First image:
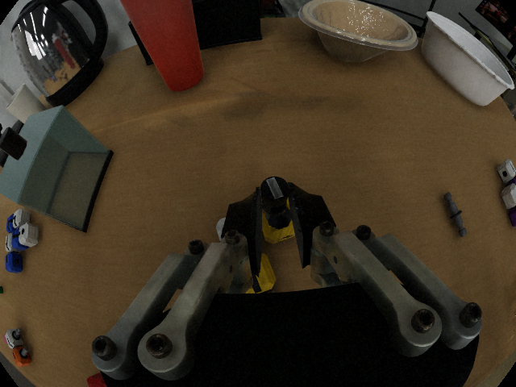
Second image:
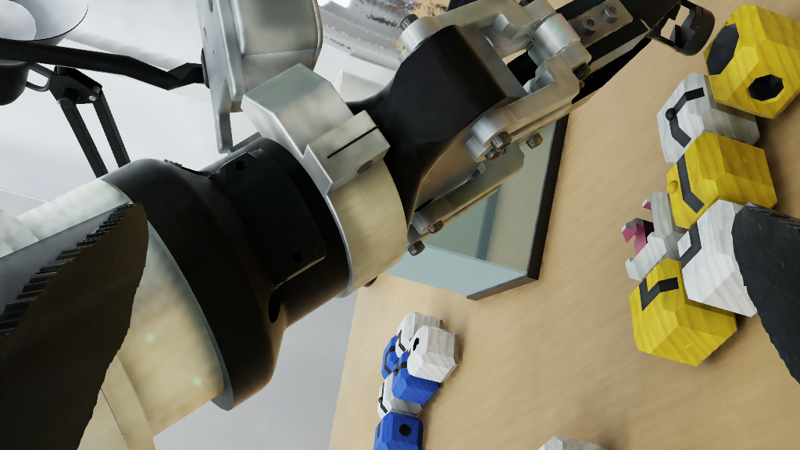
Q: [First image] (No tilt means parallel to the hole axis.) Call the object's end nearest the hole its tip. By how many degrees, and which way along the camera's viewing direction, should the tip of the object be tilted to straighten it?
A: 8.8° away from the camera
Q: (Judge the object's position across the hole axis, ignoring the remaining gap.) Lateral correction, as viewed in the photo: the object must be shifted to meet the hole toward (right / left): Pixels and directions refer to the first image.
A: Right
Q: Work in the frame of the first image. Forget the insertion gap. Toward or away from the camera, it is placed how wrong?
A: Too far away from the camera
